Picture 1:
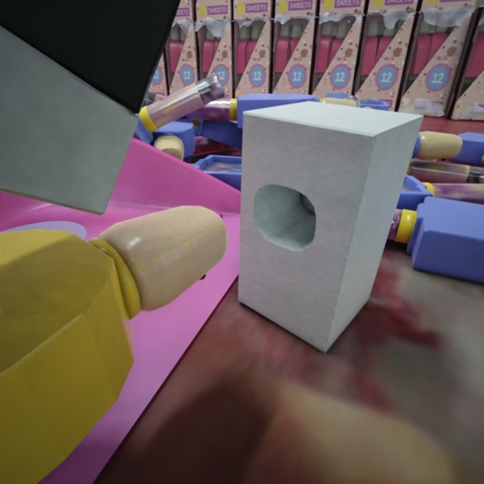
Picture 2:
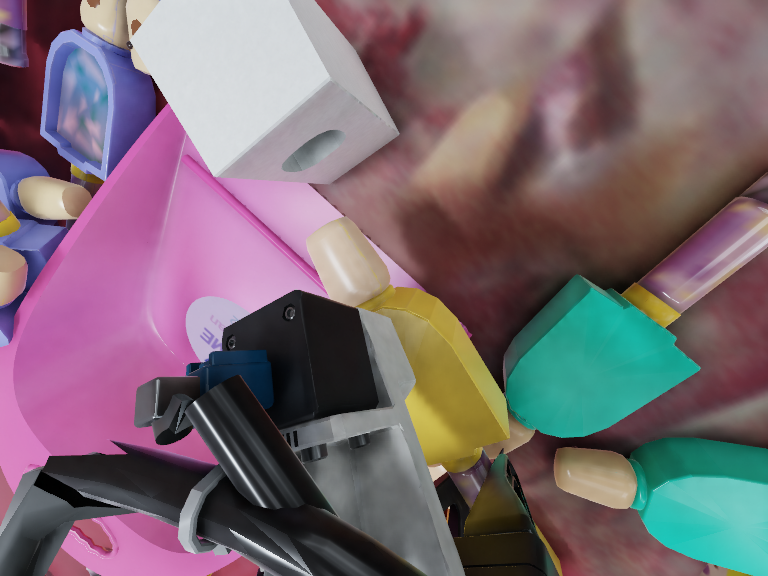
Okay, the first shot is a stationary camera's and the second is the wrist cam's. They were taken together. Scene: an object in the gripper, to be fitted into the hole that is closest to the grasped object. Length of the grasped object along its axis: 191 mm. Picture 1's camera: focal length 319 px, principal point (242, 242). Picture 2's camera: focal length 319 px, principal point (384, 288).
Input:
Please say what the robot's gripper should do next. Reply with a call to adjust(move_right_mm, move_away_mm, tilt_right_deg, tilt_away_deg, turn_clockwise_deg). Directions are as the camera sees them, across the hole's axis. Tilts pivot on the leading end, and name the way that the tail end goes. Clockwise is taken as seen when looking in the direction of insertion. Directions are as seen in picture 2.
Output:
adjust(11.3, -3.4, -1, -1, 0)
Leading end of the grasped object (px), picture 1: (209, 229)
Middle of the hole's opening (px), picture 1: (282, 217)
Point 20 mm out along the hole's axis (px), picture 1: (248, 236)
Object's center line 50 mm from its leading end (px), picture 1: (61, 305)
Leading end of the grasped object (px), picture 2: (325, 226)
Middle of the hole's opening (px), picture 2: (314, 152)
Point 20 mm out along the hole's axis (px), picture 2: (339, 196)
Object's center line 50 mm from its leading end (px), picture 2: (384, 325)
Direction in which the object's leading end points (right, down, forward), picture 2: [-0.50, -0.85, -0.14]
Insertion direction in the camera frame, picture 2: [-0.49, -0.86, -0.12]
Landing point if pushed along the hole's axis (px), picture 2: (291, 168)
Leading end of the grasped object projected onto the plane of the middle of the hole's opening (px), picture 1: (258, 206)
